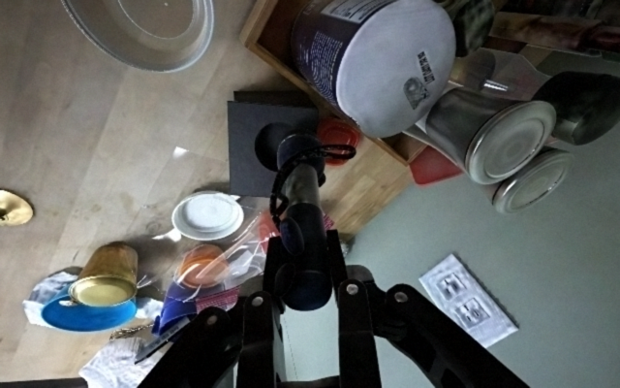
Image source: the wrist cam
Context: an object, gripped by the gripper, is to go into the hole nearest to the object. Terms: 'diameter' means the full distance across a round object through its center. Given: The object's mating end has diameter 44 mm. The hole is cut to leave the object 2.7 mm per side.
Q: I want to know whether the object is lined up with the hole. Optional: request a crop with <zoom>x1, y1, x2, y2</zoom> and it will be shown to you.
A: <zoom>190, 70, 460, 340</zoom>
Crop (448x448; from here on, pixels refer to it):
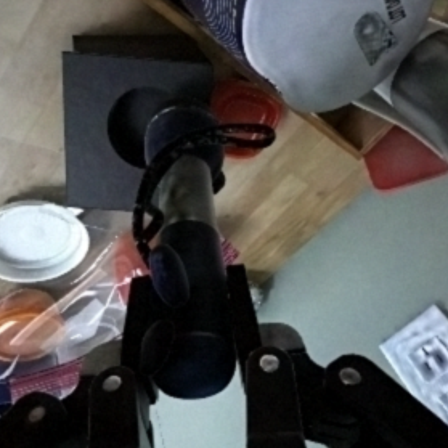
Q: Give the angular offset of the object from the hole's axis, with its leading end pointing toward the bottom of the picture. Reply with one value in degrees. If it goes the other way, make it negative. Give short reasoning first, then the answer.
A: Leading end at (183, 130)
50 mm back along its center line: (186, 180)
If it were straight, that would be at (181, 148)
The difference has a component of 33.1 px toward the bottom of the picture
At about 2.04 px/mm, that's 33.1 / 2.04 = 16.2 mm
Its rear end leans asin(16.2 / 50) = 19° that way, so its leading end points toward the top of the picture
Answer: -19
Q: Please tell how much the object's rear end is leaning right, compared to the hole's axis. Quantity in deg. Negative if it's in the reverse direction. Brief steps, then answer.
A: Leading end at (183, 130)
50 mm back along its center line: (186, 180)
If it were straight, that would be at (181, 148)
The difference has a component of 4.5 px right
At about 2.1 px/mm, that's 4.5 / 2.1 = 2.1 mm
Its rear end leans asin(2.1 / 50) = 2° that way, so its leading end points left
Answer: 2
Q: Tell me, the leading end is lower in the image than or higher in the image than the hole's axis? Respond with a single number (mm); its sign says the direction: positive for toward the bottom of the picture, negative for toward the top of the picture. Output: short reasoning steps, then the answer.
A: Leading end at (183, 130), hole at (148, 129)
Gap along the axis ≈ 7.4 mm
Pushed straight in, it lands at (184, 128)
Its miss has a component of 1.0 px toward the top of the picture
Scale that way ≈ 1.68 px/mm
Offset = 1.0 / 1.68 = 0.6 mm
Answer: -0.6
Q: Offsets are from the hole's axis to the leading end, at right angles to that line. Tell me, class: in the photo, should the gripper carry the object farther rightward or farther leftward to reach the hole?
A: It should carry it farther leftward.
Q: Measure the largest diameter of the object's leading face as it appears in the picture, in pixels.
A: 73 px
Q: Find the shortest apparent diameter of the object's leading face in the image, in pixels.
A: 65 px
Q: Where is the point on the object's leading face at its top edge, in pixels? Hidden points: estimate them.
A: (183, 95)
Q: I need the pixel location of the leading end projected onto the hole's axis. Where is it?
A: (147, 131)
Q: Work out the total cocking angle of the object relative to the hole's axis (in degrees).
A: 19°
